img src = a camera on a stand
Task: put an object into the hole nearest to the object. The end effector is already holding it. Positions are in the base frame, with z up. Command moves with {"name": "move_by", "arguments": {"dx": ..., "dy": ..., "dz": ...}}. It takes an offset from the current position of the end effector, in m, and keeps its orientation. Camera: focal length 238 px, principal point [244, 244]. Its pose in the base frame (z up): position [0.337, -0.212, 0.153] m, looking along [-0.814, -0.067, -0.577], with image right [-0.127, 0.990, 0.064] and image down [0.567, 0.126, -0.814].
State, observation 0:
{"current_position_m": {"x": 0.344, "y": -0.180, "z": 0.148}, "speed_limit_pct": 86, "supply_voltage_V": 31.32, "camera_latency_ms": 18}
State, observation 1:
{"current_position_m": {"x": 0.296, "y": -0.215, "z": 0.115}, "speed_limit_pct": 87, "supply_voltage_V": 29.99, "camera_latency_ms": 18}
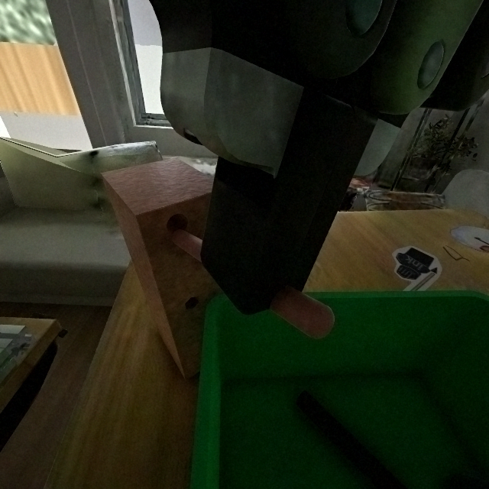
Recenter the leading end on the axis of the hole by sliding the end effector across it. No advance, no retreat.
{"name": "move_by", "arguments": {"dx": -0.001, "dy": 0.001, "dz": 0.004}}
